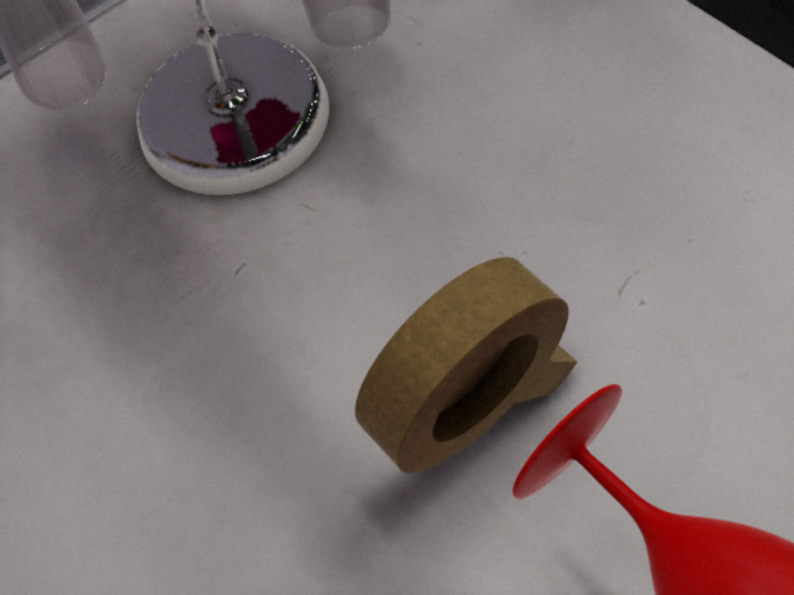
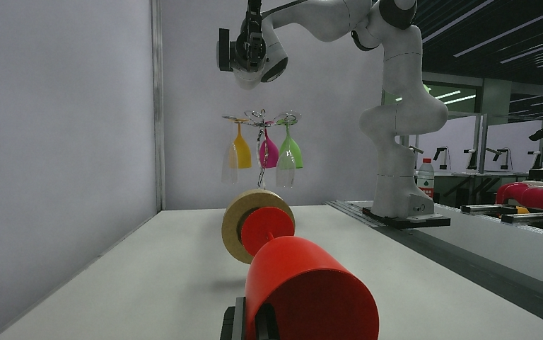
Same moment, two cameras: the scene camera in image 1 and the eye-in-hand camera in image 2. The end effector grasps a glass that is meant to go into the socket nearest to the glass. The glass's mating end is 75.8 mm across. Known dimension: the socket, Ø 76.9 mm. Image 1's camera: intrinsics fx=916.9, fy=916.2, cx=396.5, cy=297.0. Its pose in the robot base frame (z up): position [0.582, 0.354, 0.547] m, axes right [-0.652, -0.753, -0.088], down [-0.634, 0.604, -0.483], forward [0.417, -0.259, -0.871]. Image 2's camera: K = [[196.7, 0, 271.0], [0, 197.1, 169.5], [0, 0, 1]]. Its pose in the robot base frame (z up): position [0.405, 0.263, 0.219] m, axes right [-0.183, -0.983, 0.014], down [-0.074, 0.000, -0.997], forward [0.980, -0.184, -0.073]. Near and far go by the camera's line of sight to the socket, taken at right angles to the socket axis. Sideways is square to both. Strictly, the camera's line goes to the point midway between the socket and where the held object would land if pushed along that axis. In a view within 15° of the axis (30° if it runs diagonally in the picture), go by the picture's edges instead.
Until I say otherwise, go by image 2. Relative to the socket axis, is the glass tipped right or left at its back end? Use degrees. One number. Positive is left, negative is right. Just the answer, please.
-1

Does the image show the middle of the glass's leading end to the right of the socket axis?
yes

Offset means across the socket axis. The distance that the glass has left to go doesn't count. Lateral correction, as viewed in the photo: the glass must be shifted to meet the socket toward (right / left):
Left

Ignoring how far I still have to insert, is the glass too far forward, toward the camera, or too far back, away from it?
It's too far forward.

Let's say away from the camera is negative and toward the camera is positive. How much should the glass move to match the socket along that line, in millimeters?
-10.3 mm
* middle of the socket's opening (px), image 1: (486, 389)
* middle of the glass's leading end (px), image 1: (566, 440)
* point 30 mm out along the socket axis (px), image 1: (526, 428)
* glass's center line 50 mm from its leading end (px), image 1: (643, 513)
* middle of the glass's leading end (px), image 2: (268, 233)
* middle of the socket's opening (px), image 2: (259, 229)
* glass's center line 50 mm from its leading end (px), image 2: (275, 248)
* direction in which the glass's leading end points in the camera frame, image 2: [-0.19, -0.05, 0.98]
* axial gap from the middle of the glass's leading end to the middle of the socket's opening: 50.8 mm
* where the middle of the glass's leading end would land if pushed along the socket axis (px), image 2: (263, 221)
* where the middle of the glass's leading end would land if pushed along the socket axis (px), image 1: (494, 372)

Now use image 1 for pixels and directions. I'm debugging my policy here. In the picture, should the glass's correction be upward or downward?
Downward

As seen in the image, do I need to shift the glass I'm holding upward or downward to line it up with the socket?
downward
